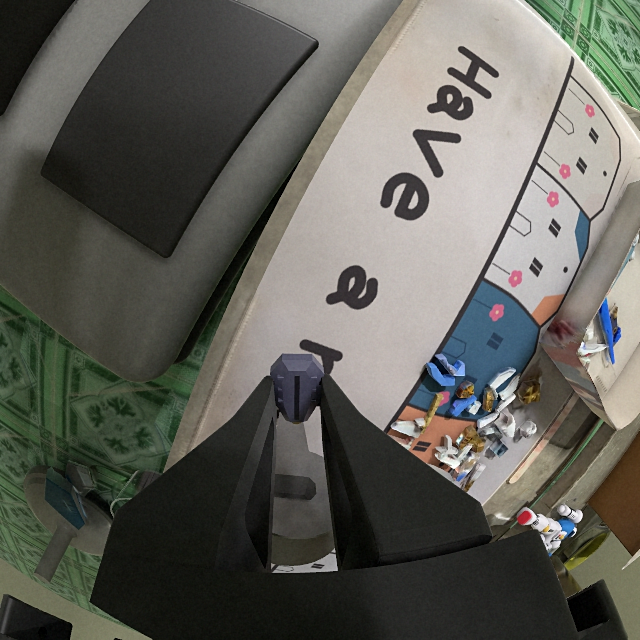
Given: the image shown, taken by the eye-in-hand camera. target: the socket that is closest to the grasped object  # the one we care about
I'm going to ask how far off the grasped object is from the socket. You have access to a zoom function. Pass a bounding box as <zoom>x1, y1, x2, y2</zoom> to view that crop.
<zoom>180, 310, 430, 560</zoom>
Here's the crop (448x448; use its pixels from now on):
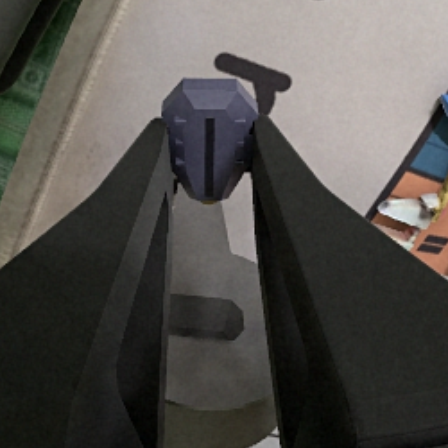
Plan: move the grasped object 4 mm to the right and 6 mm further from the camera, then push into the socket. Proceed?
Not yet. Tilt the grasped object's tail end 7° to the right and 10° further from the camera, pivoting on its leading end. Then make that move, and guide it straight in.
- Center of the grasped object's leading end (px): [208, 196]
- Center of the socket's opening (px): [200, 316]
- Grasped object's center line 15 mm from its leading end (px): [209, 142]
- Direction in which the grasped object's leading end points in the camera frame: [-0.05, 0.89, 0.45]
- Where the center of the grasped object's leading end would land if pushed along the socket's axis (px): [183, 330]
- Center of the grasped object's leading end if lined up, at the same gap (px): [228, 184]
